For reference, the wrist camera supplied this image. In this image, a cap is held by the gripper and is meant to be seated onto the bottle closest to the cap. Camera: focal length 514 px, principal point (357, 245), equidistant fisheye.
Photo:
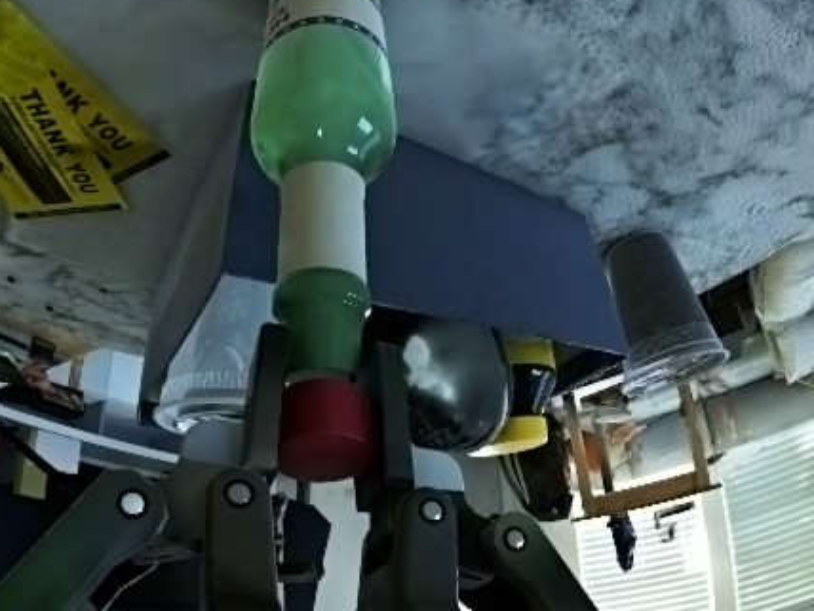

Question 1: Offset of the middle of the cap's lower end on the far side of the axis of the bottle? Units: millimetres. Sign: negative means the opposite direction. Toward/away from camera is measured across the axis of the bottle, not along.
0.3
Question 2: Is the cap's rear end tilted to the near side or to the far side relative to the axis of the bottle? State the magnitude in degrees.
near side, 20 deg
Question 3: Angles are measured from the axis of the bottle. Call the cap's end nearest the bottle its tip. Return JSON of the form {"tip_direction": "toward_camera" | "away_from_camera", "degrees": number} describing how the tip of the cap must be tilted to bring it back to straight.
{"tip_direction": "toward_camera", "degrees": 20}
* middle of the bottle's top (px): (321, 379)
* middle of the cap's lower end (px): (320, 407)
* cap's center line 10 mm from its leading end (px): (321, 443)
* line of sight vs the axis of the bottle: 72 deg
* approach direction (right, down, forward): [-0.04, -0.84, 0.54]
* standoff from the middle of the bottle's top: 6.9 mm
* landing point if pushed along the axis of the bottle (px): (320, 380)
